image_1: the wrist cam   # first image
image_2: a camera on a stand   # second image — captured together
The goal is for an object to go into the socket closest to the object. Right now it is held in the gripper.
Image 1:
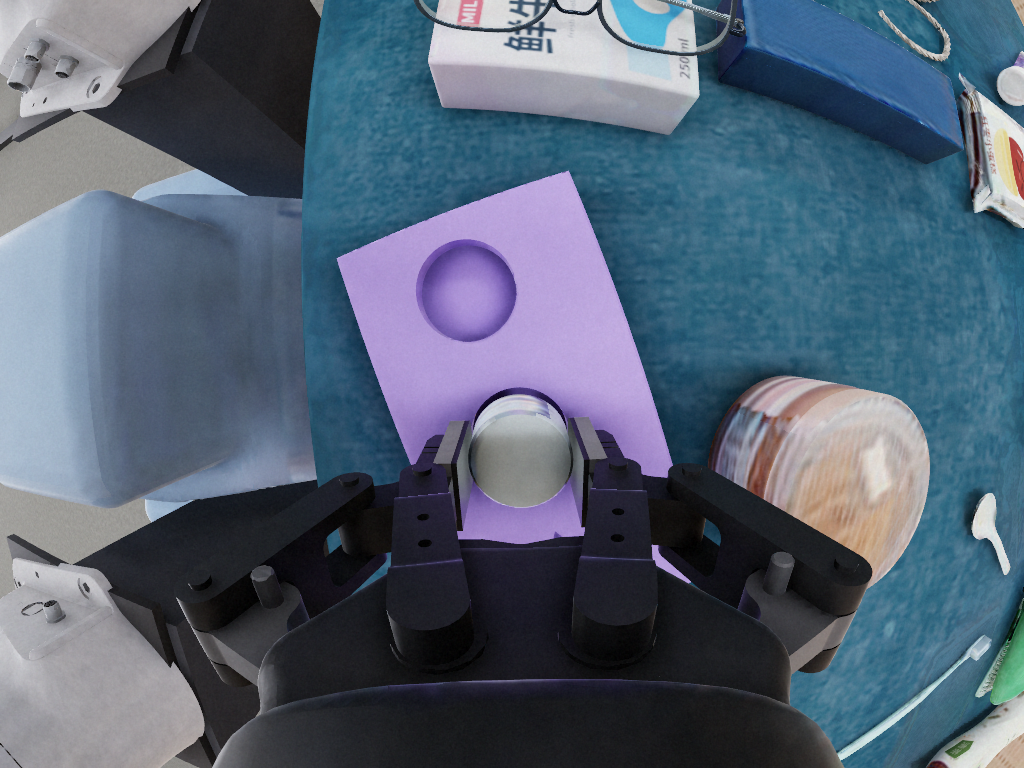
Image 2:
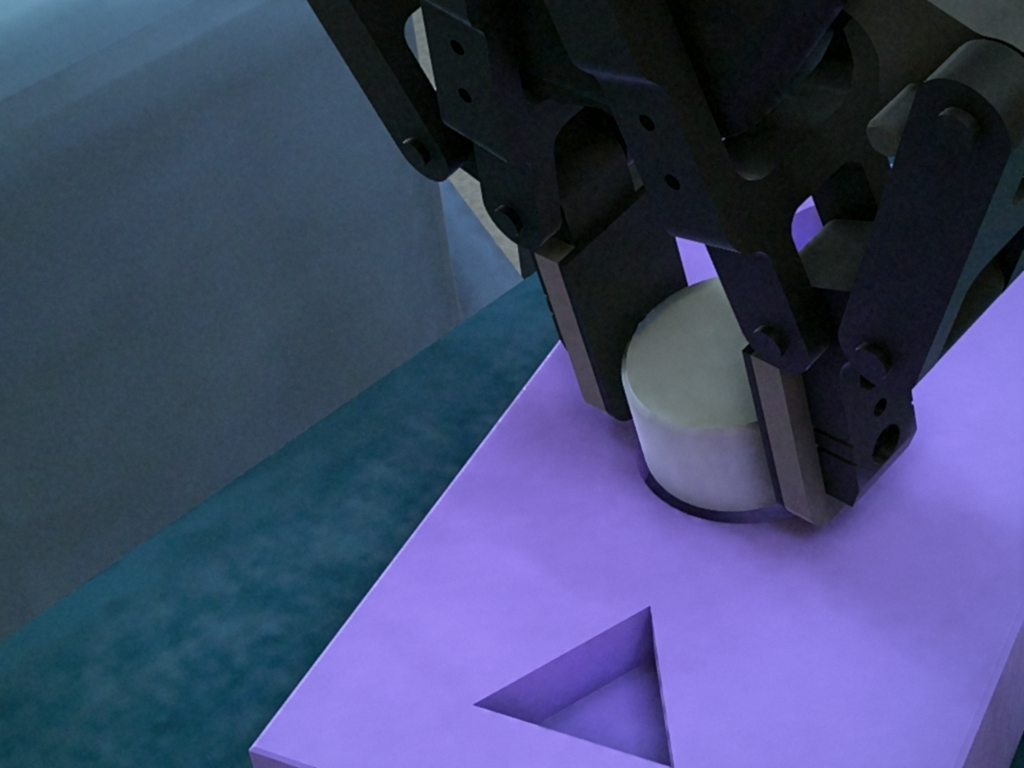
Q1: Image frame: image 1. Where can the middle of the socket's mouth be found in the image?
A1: [520, 438]

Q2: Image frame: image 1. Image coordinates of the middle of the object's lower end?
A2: [520, 440]

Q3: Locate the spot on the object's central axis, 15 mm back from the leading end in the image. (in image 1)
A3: [521, 459]

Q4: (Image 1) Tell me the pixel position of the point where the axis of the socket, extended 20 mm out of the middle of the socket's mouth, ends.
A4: [521, 451]

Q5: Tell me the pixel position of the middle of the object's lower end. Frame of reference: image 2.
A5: [746, 427]

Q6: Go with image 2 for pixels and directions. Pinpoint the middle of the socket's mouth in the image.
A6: [747, 445]

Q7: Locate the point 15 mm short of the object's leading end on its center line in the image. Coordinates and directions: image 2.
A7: [731, 363]

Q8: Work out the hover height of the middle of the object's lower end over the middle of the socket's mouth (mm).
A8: 3.8 mm

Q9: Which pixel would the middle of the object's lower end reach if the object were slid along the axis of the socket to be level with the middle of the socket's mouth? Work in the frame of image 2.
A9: [747, 445]

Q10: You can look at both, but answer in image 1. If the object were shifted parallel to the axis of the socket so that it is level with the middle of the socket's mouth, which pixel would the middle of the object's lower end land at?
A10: [520, 438]

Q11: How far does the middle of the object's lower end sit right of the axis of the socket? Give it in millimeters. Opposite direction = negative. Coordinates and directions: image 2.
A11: -0.1

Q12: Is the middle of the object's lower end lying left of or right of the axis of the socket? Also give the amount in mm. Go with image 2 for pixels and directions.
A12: left, 0.1 mm

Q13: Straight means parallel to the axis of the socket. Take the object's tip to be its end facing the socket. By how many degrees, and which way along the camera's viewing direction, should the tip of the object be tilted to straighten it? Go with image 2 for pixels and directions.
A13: 8° toward the camera

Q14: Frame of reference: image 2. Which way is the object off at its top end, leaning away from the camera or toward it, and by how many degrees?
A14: Toward the camera, 8°

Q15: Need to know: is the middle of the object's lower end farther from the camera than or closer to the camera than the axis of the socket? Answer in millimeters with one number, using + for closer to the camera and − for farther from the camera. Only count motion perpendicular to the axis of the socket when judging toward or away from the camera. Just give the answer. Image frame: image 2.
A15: 0.0
